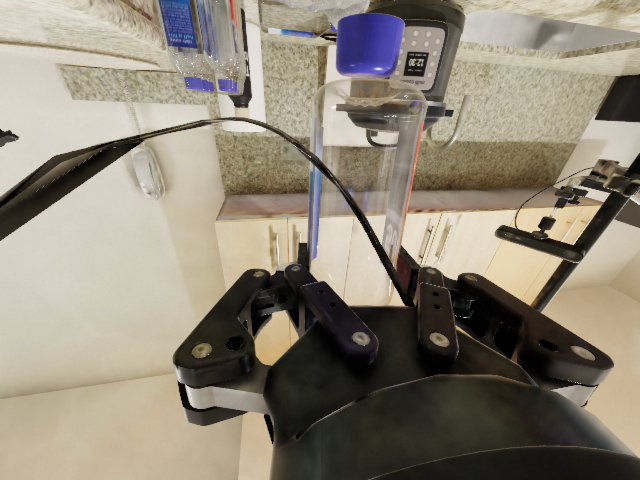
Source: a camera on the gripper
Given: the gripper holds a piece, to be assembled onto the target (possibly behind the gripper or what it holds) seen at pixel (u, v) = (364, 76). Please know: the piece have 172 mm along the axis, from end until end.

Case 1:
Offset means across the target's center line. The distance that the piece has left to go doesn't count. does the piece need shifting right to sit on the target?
no

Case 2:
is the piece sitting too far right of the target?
yes

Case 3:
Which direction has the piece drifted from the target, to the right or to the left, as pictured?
It has drifted to the right.

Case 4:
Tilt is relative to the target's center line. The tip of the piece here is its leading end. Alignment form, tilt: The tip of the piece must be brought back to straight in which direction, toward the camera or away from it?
The tip must be brought back 10.0° toward the camera.

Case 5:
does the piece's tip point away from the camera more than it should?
yes

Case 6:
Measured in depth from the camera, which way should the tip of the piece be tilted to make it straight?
Toward the camera
